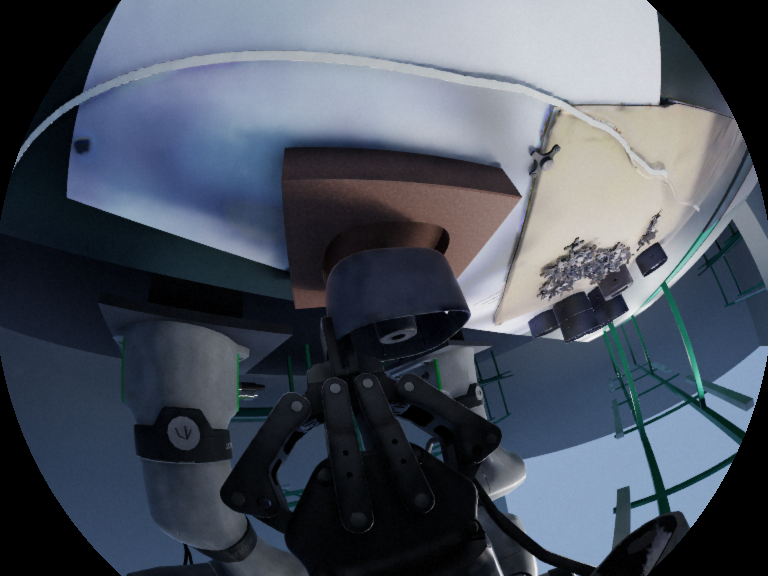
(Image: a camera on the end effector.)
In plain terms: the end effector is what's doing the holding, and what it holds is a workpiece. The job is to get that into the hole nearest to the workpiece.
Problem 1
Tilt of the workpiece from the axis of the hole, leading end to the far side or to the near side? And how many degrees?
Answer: far side, 1 deg
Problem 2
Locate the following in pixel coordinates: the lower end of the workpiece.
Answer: (383, 281)
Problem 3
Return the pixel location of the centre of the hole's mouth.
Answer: (385, 263)
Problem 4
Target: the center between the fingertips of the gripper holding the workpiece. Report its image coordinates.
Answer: (332, 324)
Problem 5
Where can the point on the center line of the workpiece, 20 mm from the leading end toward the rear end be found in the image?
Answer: (390, 308)
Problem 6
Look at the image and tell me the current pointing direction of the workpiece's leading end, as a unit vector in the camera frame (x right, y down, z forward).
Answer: [-0.22, -0.85, 0.47]
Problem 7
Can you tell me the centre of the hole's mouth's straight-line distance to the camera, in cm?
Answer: 18.7 cm
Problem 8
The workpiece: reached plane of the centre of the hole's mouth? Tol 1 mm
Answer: no
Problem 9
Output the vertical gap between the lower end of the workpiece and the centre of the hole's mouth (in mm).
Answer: 13.4 mm
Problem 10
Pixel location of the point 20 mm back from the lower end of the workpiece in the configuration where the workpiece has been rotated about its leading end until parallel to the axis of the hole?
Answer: (390, 308)
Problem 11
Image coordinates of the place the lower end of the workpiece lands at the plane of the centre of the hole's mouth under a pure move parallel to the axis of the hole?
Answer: (379, 265)
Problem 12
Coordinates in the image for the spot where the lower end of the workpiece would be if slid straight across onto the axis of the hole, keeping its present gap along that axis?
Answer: (389, 280)
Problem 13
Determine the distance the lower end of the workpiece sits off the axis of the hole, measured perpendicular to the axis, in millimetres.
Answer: 3.8 mm
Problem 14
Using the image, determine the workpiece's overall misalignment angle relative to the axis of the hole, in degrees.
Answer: 2 deg
